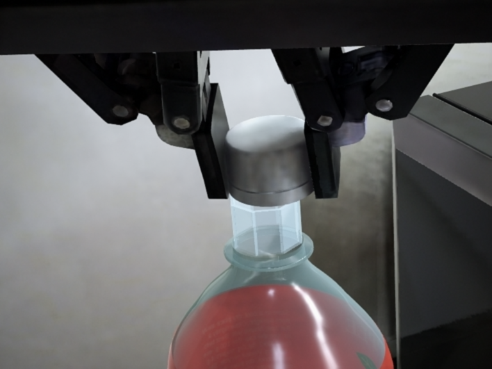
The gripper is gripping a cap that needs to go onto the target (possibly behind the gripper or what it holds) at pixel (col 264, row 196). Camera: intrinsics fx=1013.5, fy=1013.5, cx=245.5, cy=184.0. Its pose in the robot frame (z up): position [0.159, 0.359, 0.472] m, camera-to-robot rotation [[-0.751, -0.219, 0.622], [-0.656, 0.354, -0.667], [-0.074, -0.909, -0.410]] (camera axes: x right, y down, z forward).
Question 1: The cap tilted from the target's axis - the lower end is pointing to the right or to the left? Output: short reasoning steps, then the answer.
Lower end at (273, 185)
20 mm back along its center line: (267, 133)
If it were straight, that would be at (269, 131)
The difference has a component of 2.0 px to the left
At about 2.97 px/mm, that's 2.0 / 2.97 = 0.7 mm
Its rear end leans asin(0.7 / 20) = 2° that way, so its lower end points to the right
So: right
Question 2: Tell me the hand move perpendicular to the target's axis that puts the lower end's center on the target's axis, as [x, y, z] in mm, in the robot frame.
[5.0, -0.6, 0.0]
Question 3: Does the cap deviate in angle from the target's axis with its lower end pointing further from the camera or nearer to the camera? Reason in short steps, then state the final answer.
If it were straight, the cap would be seen about 66° from end-on
It's seen about 62° from end-on
Its rear end leans 66 - 62 = 4° nearer to the camera, so its lower end points further from the camera
So: further
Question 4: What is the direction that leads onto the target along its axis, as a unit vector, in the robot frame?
[0.00, 0.00, -1.00]
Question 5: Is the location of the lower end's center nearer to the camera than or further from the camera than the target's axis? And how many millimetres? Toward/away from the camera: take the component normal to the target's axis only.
3.8 mm nearer
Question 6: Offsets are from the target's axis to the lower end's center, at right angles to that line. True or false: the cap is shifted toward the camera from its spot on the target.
True
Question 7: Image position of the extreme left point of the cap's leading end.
(228, 189)
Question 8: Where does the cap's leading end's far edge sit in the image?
(271, 164)
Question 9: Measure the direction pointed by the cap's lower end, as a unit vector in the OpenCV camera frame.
[0.11, 0.88, 0.47]
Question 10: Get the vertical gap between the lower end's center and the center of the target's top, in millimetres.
5.8
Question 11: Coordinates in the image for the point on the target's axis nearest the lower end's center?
(263, 181)
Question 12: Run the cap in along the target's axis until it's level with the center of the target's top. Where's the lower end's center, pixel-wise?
(274, 200)
